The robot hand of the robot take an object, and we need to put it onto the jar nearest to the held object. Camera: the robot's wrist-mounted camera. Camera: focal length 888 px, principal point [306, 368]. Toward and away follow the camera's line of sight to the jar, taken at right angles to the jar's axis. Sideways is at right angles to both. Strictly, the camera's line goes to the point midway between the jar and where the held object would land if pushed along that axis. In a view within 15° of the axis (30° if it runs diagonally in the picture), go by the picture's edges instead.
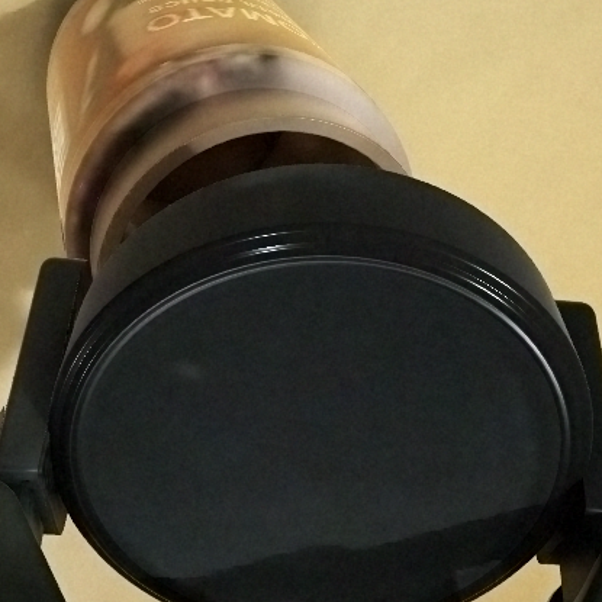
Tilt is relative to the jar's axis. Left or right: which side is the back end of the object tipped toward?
Left
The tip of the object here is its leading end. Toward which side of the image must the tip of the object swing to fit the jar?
Left
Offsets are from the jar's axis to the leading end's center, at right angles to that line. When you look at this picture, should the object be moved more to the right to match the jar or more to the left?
right
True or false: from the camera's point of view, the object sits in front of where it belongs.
True
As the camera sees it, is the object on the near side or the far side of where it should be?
the near side
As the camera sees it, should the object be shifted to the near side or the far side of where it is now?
the far side
